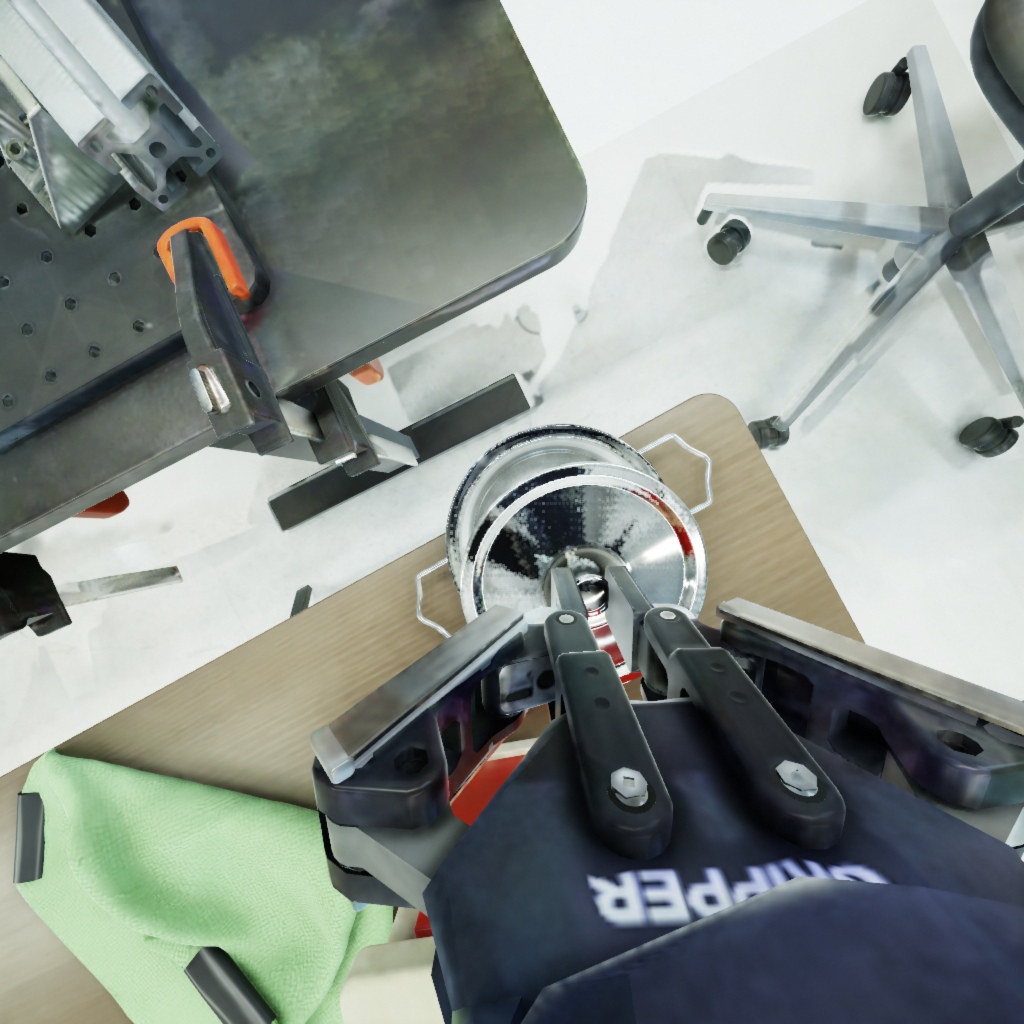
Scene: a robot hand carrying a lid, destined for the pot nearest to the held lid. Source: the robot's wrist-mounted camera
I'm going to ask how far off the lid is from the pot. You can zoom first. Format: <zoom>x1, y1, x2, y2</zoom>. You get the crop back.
<zoom>370, 280, 950, 860</zoom>
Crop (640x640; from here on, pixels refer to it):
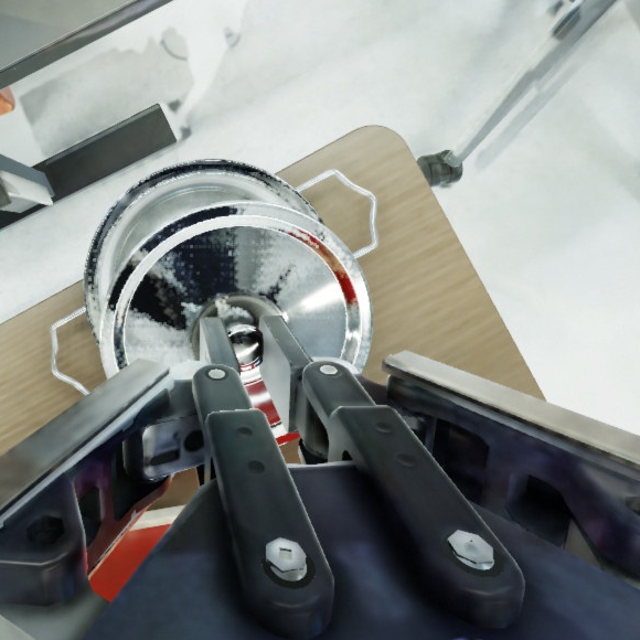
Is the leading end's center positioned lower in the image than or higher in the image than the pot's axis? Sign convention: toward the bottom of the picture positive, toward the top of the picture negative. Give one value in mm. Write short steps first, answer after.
Leading end at (235, 334), pot at (210, 287)
Gap along the axis ≈ 14.8 mm
Pushed straight on, it lands at (232, 327)
Its miss has a component of 39.6 px toward the bottom of the picture
Scale that way ≈ 2.57 px/mm
Offset = 39.6 / 2.57 = 15.4 mm
So: 15.4
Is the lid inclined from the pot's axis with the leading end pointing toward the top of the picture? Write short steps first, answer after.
Leading end at (235, 334)
10 mm back along its center line: (241, 347)
If it were straight, that would be at (239, 340)
The difference has a component of 7.0 px toward the bottom of the picture
At about 2.95 px/mm, that's 7.0 / 2.95 = 2.4 mm
Its tail end leans asin(2.4 / 10) = 14° that way, so its leading end points toward the top of the picture
So: Yes
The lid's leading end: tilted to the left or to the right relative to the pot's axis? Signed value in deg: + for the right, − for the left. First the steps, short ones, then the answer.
Leading end at (235, 334)
10 mm back along its center line: (241, 347)
If it were straight, that would be at (239, 340)
The difference has a component of 2.8 px to the right
At about 2.99 px/mm, that's 2.8 / 2.99 = 0.9 mm
Its tail end leans asin(0.9 / 10) = 5° that way, so its leading end points to the left
So: -5
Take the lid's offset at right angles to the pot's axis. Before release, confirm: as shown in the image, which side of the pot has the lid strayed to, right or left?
Right
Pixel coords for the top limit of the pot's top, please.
(210, 157)
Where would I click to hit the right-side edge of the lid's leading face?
(370, 331)
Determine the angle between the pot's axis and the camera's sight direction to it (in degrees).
6°
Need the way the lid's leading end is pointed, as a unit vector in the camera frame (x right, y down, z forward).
[-0.04, -0.27, 0.96]
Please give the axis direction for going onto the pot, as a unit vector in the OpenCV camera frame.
[0.06, -0.03, 1.00]
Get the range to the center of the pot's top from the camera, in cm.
19.1 cm
